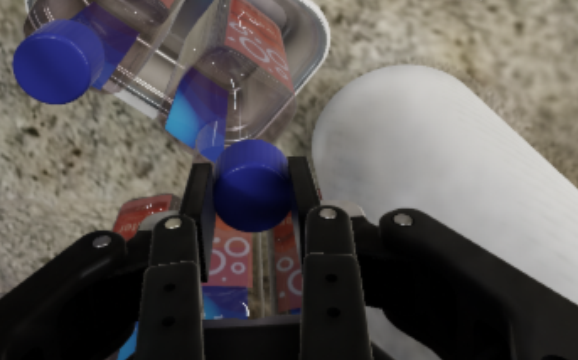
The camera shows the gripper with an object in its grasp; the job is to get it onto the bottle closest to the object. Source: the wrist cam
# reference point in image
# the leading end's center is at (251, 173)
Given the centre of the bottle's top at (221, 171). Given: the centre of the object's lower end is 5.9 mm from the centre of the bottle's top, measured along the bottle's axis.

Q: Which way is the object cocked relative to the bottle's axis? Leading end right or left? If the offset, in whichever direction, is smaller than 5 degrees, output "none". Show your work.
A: Leading end at (251, 173)
10 mm back along its center line: (252, 189)
If it were straight, that would be at (252, 190)
The difference has a component of 0.0 px right
At about 2.64 px/mm, that's 0.0 / 2.64 = 0.0 mm
Its rear end leans asin(0.0 / 10) = 0° that way
So: none
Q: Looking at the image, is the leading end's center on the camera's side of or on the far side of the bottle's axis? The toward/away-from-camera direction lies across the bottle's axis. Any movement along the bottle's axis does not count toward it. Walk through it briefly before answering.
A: Leading end at (251, 173), bottle at (221, 171)
Gap along the axis ≈ 5.9 mm
Pushed straight on, it lands at (251, 165)
Its miss has a component of 8.0 px towards the camera
Scale that way ≈ 2.04 px/mm
Offset = 8.0 / 2.04 = 3.9 mm
So: Camera's side
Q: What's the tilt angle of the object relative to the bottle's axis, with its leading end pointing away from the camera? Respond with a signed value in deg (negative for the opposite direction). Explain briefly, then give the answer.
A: If it were straight, the object would be seen about 37° from end-on
It's seen about 33° from end-on
Its rear end leans 37 - 33 = 4° towards the camera, so its leading end points away from the camera
So: 4
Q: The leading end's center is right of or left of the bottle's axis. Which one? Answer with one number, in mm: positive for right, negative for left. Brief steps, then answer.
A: Leading end at (251, 173), bottle at (221, 171)
Gap along the axis ≈ 5.9 mm
Pushed straight on, it lands at (251, 165)
Its miss has a component of 29.9 px right
Scale that way ≈ 2.41 px/mm
Offset = 29.9 / 2.41 = 12.4 mm
So: 12.4
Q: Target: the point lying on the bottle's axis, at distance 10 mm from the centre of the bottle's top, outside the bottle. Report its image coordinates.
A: (220, 187)
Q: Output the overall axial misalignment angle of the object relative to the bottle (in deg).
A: 3 degrees
